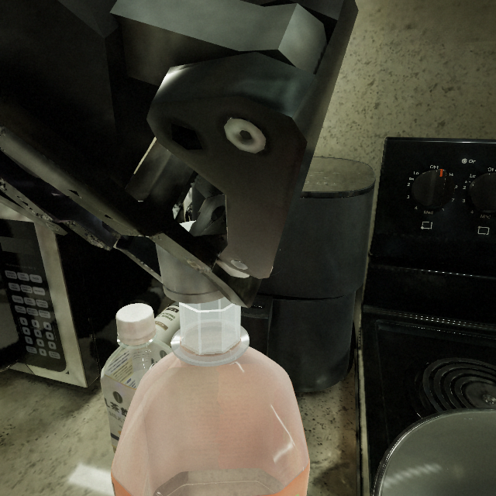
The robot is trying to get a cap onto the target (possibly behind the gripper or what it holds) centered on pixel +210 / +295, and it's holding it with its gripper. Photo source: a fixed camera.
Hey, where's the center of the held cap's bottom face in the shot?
(202, 283)
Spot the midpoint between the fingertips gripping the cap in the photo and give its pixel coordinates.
(216, 275)
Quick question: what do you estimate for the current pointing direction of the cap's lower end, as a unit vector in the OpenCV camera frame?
[0.08, 0.91, 0.42]
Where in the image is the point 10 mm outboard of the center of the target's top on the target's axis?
(209, 274)
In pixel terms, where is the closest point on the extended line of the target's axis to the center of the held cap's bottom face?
(209, 287)
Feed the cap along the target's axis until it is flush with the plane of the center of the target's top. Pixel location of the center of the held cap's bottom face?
(202, 292)
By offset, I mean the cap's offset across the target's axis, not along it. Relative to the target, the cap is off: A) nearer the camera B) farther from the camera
B
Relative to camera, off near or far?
Far
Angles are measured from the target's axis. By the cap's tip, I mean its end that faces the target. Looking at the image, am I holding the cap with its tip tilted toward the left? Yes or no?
No
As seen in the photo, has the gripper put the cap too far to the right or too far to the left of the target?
It has put it too far to the left.
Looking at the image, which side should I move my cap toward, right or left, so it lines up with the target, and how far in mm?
Right, 3 mm
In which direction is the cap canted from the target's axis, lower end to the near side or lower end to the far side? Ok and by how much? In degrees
Far side, 3°
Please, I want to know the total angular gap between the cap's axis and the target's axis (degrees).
6°
